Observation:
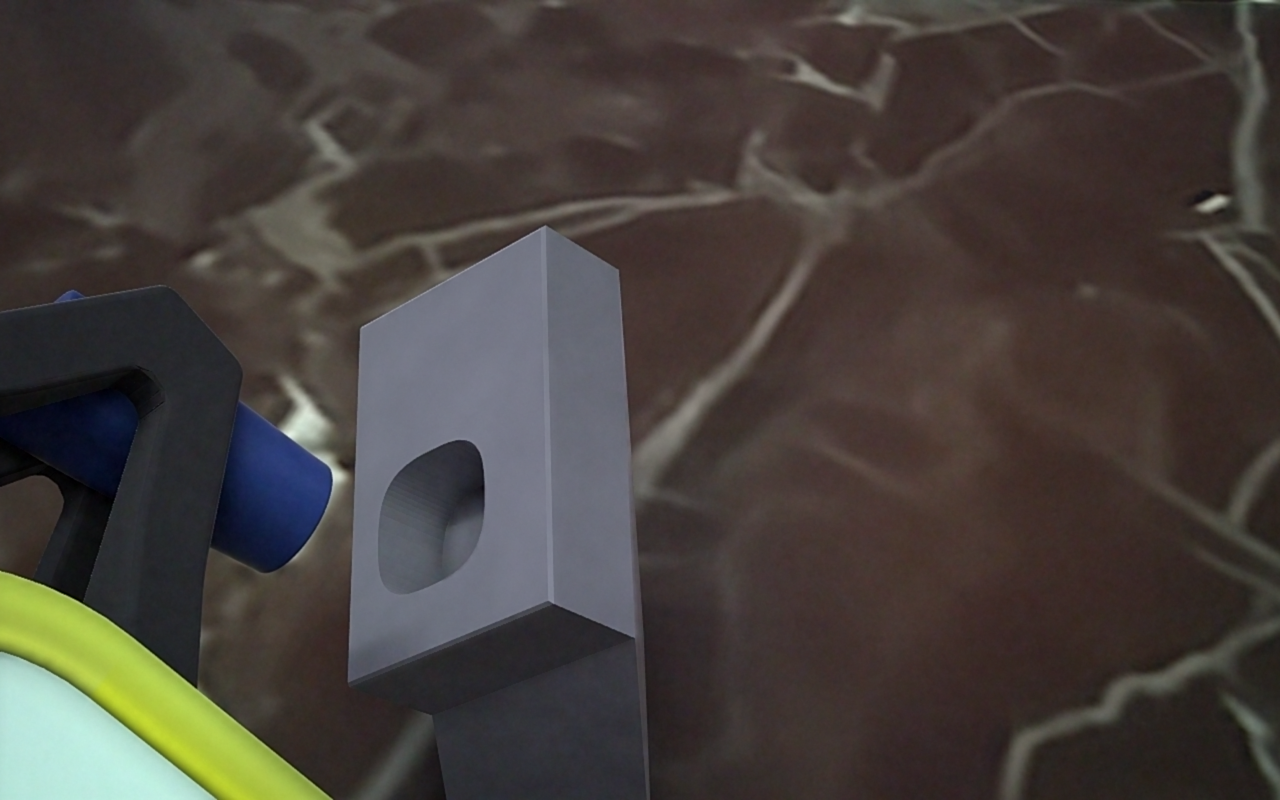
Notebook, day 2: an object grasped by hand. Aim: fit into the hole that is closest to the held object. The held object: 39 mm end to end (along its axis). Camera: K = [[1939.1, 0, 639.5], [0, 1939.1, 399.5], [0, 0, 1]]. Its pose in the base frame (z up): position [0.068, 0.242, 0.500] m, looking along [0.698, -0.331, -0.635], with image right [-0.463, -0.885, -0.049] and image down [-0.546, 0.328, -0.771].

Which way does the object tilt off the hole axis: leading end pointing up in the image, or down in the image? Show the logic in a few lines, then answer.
Leading end at [294, 519]
20 mm back along its center line: [162, 439]
If it were straight, that would be at [165, 465]
The difference has a component of 22.7 px up in the image
At about 8.38 px/mm, that's 22.7 / 8.38 = 2.7 mm
Its tail end leans asin(2.7 / 20) = 8° that way, so its leading end points down in the image
So: down

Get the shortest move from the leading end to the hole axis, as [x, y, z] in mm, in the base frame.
[13.8, -1.8, 1.1]

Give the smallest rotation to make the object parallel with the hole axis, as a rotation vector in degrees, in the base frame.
[-2, -10, 10]

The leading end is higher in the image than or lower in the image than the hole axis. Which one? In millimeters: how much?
lower, 7.3 mm

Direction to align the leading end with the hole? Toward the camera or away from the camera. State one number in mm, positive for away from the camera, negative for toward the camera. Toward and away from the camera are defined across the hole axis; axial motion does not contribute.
11.8

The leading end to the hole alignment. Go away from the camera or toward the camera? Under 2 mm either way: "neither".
away

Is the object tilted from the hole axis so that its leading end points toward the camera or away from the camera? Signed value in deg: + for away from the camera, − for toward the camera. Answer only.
-12

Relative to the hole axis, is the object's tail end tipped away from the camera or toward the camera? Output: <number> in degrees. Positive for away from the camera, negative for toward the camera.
12
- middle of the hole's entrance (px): [430, 516]
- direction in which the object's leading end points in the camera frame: [0.71, 0.51, 0.48]
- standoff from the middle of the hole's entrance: 29.0 mm
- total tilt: 14°
